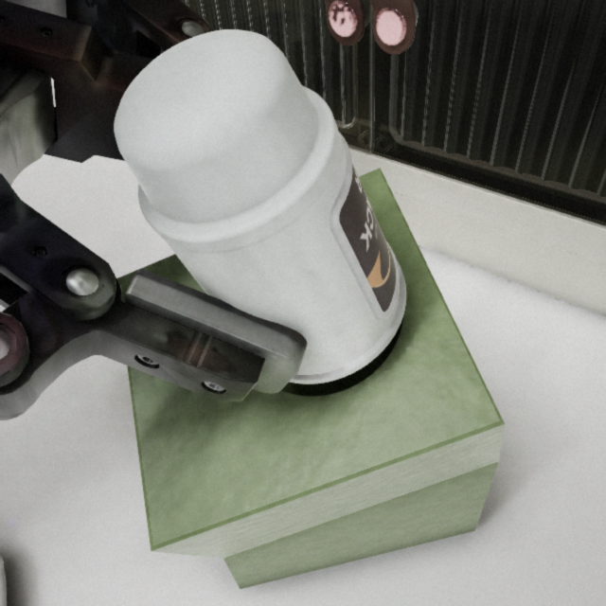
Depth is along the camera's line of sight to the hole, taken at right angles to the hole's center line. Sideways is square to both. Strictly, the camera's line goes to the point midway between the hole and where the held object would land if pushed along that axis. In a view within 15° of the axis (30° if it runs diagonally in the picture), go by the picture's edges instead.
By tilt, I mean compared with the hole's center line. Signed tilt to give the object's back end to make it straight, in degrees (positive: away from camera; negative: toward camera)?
-6°
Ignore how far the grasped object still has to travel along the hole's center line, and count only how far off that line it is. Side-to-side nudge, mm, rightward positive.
-1.8 mm
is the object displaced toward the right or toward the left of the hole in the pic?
toward the right
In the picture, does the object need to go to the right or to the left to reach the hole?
It needs to go to the left.
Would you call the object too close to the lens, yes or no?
Yes
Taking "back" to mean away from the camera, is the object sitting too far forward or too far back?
too far forward
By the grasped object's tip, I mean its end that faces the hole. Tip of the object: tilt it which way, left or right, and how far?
2° to the left
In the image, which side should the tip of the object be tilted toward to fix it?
Left
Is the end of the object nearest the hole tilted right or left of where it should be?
right
